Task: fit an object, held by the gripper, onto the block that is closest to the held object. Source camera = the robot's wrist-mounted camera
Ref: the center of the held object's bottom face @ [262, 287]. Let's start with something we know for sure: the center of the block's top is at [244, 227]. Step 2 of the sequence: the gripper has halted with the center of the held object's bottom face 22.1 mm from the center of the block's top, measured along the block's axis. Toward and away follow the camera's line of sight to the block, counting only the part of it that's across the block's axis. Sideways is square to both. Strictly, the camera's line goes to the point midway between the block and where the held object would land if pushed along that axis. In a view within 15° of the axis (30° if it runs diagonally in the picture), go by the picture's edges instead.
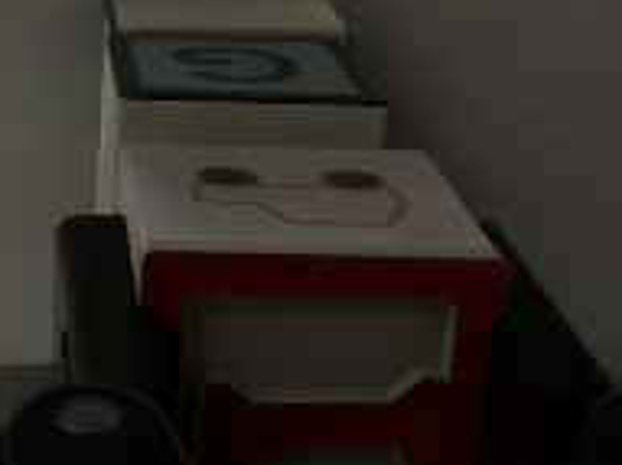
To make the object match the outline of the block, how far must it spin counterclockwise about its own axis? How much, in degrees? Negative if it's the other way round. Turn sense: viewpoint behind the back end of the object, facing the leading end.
0
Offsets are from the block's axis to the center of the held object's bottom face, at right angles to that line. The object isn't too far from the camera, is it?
No, it isn't.
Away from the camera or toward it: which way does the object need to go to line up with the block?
away
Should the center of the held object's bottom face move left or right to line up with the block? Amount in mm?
0 mm
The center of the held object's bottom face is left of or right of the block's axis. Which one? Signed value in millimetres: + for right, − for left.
0
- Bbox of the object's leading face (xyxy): [106, 140, 428, 426]
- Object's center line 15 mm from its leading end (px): [284, 348]
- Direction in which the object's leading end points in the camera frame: [0.02, -0.32, 0.95]
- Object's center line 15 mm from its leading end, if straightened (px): [284, 346]
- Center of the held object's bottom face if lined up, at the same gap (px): [271, 300]
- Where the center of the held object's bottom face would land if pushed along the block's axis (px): [236, 214]
